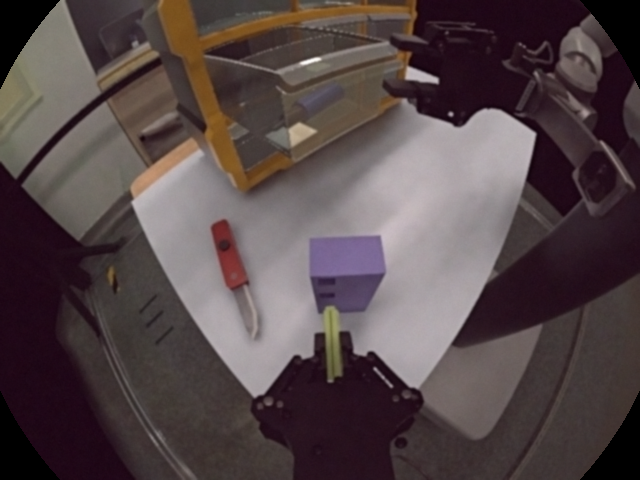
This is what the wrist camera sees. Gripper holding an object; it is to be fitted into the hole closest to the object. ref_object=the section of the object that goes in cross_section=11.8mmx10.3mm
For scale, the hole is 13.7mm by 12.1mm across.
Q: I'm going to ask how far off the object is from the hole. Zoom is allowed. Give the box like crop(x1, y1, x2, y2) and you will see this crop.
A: crop(270, 270, 370, 370)
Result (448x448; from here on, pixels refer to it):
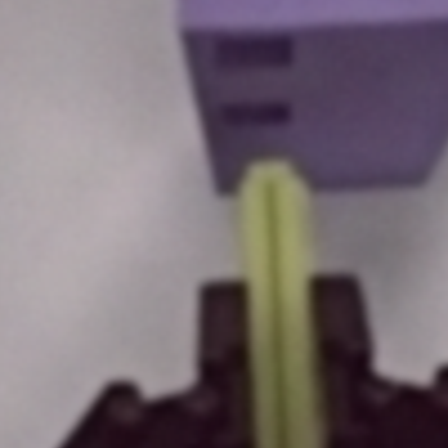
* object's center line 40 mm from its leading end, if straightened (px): [280, 400]
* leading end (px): [272, 167]
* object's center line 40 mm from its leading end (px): [284, 400]
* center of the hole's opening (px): [255, 114]

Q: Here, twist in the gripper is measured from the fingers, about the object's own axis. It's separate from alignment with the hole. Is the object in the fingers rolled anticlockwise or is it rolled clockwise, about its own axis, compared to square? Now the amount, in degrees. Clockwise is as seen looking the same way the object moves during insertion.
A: Hard to tell from this view: somewhere between 5° anticlockwise and 35° anticlockwise. A closer look or another angle would help.
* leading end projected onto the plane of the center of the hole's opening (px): [270, 112]
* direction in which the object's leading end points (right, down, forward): [-0.04, -0.88, 0.48]

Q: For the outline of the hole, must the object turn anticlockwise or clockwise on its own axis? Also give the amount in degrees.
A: Can't tell exactly from this view: probably between 34° clockwise and 3° clockwise. I'd look again from closer, or from another side.

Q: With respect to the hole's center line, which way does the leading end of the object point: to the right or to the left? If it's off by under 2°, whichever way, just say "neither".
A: neither

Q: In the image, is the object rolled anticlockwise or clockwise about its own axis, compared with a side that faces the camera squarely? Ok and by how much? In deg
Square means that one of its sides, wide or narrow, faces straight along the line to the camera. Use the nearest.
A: Hard to tell from this view: somewhere between 5° clockwise and 26° anticlockwise. A closer look or another angle would help.

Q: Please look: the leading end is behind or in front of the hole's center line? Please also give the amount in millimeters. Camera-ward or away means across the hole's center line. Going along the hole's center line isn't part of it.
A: Unclear from this view: probably between 5 mm in front and 7 mm behind. I'd look again from closer, or from another side.
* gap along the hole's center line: 10 mm
